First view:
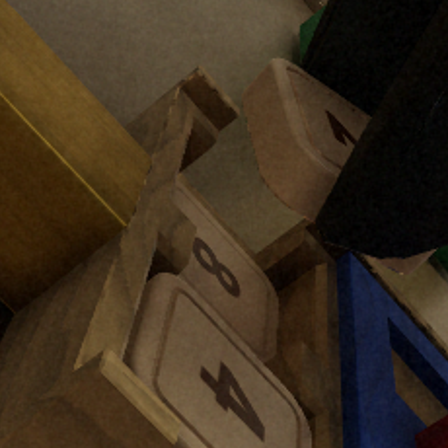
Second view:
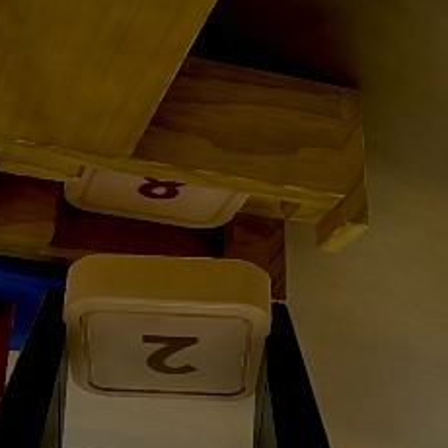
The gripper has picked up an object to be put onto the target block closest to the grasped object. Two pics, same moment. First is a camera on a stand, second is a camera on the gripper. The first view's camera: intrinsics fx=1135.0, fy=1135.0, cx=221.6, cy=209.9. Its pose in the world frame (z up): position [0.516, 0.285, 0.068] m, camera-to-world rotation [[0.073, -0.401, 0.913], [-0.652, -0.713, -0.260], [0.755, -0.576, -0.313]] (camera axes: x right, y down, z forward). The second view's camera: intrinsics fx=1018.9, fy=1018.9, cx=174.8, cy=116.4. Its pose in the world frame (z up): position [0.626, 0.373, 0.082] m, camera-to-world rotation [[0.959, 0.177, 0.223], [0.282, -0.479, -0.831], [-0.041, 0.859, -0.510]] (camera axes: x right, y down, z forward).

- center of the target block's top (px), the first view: [217, 267]
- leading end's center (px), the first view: [324, 182]
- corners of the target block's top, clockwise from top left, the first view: [163, 161], [282, 290], [277, 387], [137, 240]
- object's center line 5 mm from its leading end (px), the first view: [347, 157]
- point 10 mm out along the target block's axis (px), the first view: [270, 228]
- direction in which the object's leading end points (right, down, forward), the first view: [-0.62, 0.67, 0.41]
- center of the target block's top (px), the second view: [163, 185]
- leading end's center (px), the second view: [169, 308]
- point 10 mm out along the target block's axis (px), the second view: [160, 245]
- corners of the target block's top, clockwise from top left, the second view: [94, 125], [283, 159], [221, 234], [56, 207]
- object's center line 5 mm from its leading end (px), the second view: [167, 339]
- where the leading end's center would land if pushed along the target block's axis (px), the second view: [174, 186]
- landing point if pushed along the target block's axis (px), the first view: [217, 261]
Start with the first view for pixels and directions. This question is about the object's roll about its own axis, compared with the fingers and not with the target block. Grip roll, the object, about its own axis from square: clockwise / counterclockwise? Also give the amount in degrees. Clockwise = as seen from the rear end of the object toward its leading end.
2 degrees counterclockwise
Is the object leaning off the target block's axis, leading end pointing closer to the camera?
no
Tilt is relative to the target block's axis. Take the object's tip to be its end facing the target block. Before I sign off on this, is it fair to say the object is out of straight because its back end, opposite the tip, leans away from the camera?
No
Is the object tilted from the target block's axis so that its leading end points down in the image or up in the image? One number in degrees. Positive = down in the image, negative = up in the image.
9
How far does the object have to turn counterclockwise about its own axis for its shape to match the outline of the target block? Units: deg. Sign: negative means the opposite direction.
-16
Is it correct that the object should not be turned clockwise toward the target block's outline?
No
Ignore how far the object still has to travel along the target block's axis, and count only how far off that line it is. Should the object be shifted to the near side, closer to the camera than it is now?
Yes
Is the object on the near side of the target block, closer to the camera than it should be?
No
